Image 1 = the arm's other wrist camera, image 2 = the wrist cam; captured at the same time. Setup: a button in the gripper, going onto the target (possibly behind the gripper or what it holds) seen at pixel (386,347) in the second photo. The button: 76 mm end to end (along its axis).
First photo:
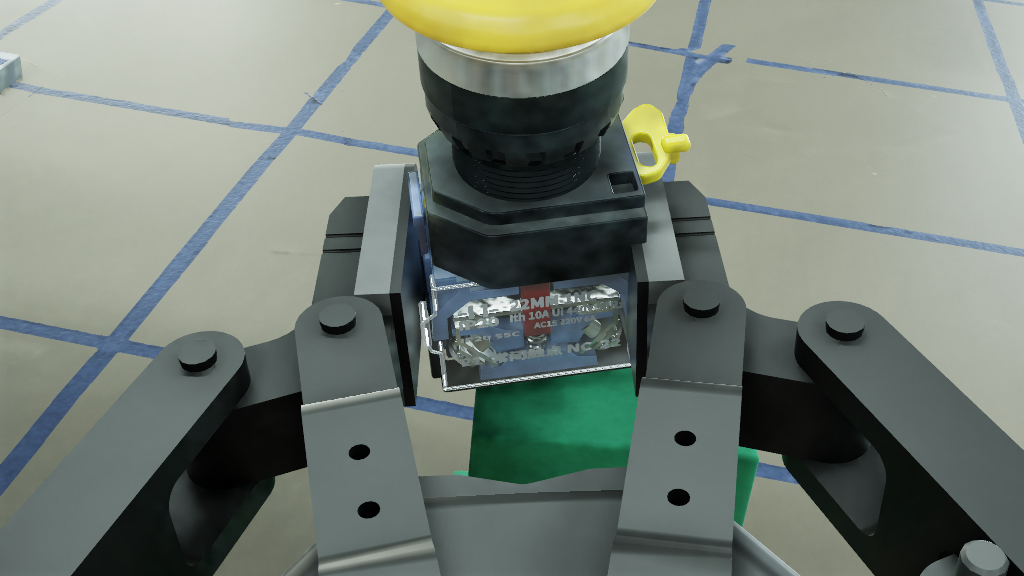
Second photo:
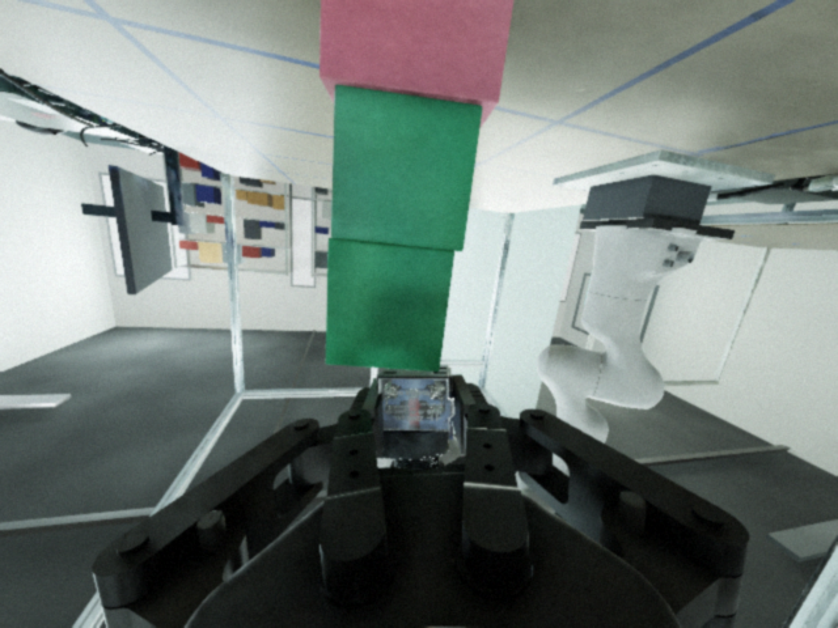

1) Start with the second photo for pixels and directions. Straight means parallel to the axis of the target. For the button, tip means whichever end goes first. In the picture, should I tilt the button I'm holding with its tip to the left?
No

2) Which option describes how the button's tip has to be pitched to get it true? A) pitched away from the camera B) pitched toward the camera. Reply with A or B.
B

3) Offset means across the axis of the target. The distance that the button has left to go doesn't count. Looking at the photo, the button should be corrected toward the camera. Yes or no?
No

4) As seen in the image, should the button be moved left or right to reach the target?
Left

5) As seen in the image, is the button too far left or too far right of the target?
Too far right

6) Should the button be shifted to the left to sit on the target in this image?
Yes
